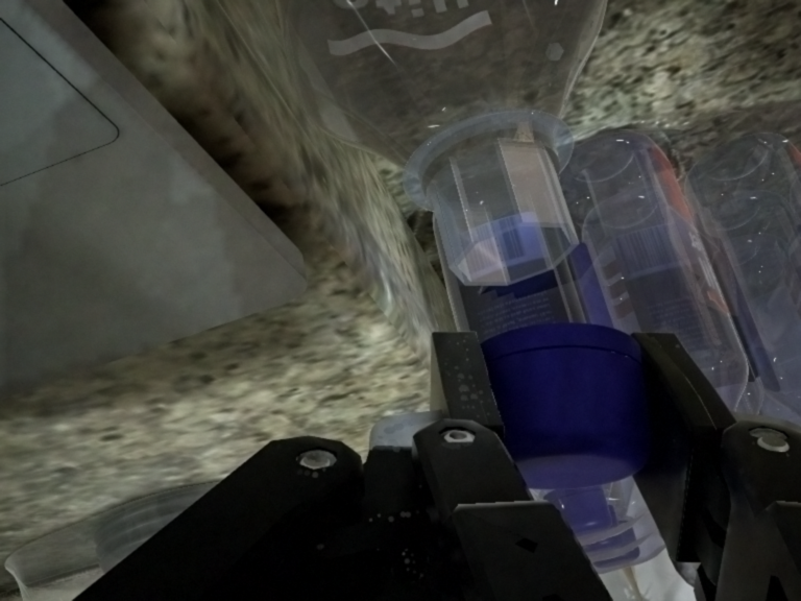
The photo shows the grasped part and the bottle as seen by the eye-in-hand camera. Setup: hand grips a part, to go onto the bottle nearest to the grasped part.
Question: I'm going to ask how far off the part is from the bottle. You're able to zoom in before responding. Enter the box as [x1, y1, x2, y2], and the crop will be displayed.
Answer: [320, 160, 720, 560]
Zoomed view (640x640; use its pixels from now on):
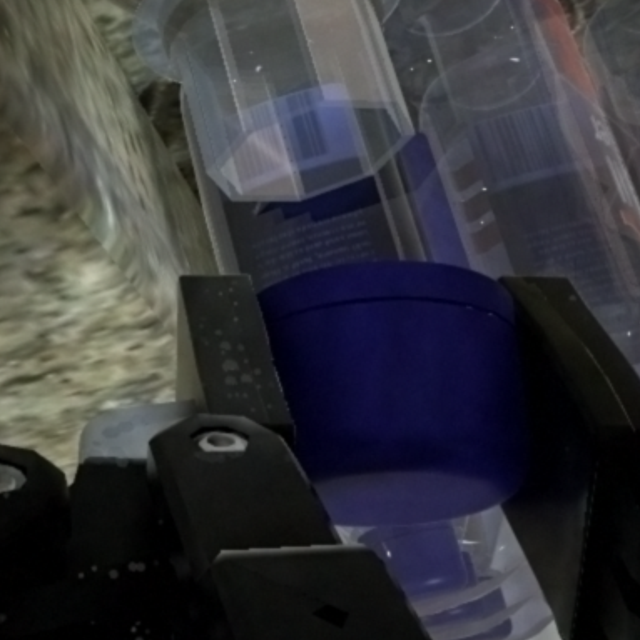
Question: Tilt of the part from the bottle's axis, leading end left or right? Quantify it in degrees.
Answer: 11.2° right
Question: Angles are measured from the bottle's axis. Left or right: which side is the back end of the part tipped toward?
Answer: Left
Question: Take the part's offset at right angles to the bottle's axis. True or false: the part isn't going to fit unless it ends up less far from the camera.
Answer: True
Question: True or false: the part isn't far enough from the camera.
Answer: False
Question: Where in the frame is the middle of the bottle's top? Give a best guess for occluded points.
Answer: (311, 153)
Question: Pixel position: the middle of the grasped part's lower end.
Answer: (374, 313)
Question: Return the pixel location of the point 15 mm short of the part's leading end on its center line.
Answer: (385, 447)
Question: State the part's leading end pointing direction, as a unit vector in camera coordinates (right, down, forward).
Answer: [-0.01, -0.91, 0.42]
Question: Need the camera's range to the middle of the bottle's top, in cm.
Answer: 17.2 cm
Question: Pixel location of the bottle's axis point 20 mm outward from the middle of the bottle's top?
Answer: (359, 316)
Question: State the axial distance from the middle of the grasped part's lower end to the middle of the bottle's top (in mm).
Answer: 19.1
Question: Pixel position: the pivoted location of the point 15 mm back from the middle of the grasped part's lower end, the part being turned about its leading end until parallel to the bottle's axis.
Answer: (413, 444)
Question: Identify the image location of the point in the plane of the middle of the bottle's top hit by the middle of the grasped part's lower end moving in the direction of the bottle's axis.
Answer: (328, 160)
